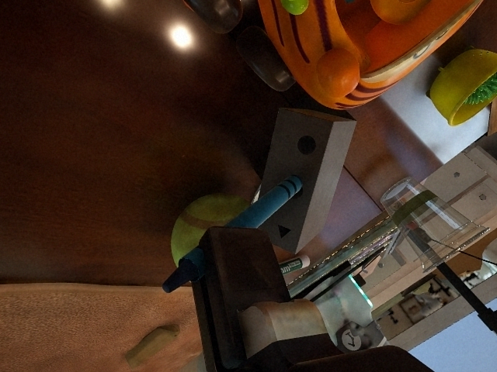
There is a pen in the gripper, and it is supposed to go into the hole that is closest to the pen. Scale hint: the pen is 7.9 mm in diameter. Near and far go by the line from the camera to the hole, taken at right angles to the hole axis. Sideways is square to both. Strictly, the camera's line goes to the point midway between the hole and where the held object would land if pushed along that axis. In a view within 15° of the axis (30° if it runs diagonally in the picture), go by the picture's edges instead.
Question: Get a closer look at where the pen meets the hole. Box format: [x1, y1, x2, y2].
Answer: [250, 140, 350, 240]
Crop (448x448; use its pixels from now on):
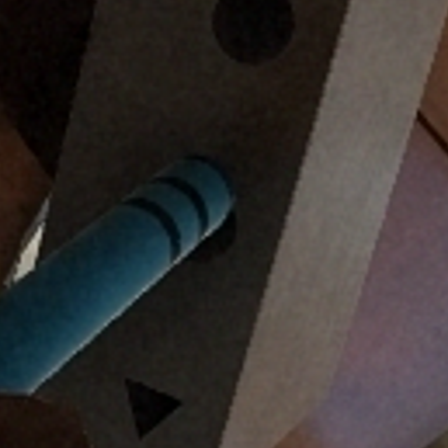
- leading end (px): [201, 188]
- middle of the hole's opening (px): [198, 222]
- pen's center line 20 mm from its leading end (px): [111, 262]
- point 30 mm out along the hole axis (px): [68, 285]
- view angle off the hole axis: 25 degrees
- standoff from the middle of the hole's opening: 3.5 mm
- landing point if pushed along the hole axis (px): [214, 182]

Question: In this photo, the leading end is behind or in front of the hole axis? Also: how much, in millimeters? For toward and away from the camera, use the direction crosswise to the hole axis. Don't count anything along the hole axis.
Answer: 3.6 mm in front

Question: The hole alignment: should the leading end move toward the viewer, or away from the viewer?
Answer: away

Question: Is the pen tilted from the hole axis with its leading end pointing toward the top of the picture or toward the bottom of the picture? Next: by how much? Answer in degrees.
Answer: 8 degrees up

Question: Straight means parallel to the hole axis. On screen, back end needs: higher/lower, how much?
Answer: Higher, 8°

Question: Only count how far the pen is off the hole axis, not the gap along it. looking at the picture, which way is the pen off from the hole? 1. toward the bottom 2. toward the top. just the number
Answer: 2

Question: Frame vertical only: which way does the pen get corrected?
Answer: Toward the bottom

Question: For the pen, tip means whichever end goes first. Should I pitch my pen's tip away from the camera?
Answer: Yes.
